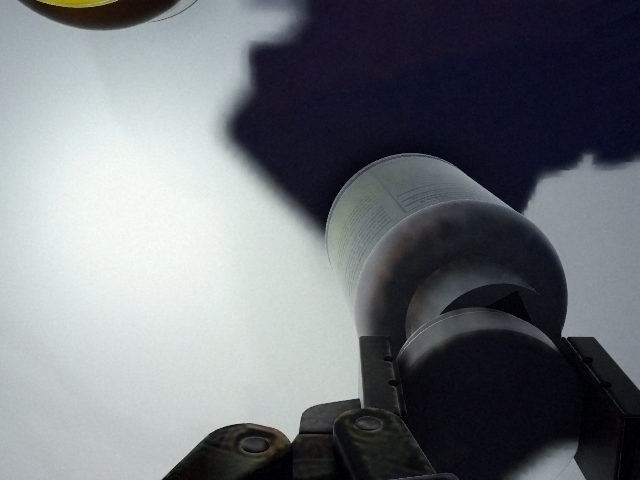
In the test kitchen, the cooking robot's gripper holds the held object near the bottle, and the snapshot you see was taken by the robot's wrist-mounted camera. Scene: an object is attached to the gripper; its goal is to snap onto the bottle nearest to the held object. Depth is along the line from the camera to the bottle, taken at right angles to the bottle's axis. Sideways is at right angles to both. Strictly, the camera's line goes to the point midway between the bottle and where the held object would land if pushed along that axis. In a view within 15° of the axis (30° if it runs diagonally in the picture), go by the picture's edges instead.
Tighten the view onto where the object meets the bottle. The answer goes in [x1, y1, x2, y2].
[330, 180, 630, 480]
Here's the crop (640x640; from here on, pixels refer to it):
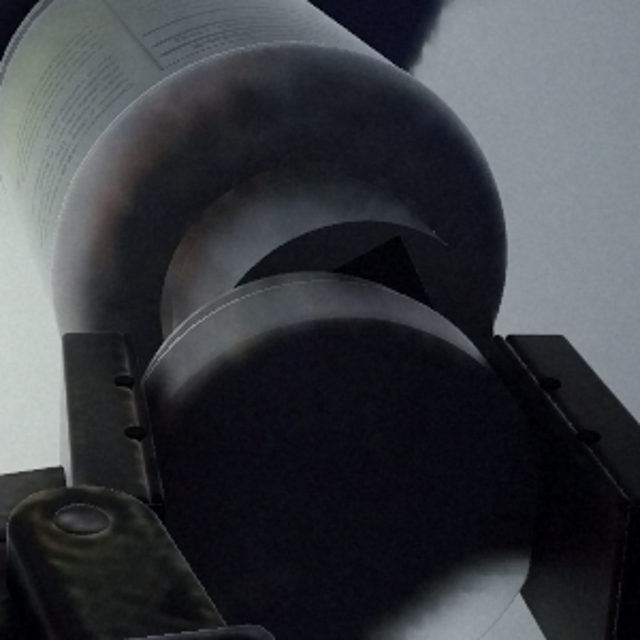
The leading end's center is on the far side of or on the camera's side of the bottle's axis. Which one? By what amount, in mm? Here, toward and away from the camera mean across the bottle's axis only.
far side, 1.1 mm
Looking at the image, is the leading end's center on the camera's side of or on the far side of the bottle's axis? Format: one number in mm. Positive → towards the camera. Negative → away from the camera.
-1.1
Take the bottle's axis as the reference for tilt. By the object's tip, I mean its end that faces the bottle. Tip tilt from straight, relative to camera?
7° away from the camera.
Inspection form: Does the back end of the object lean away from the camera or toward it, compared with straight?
The back end leans 7° toward the camera.
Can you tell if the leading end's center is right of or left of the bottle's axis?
left
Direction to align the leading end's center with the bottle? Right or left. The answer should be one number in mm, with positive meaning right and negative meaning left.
8.4
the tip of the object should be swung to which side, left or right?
left
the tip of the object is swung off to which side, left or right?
right
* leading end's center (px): [304, 436]
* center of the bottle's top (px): [349, 360]
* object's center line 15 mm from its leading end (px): [333, 506]
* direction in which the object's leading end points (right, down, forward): [0.02, -0.25, 0.97]
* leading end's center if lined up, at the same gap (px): [367, 384]
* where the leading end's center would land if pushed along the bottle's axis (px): [288, 412]
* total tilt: 8°
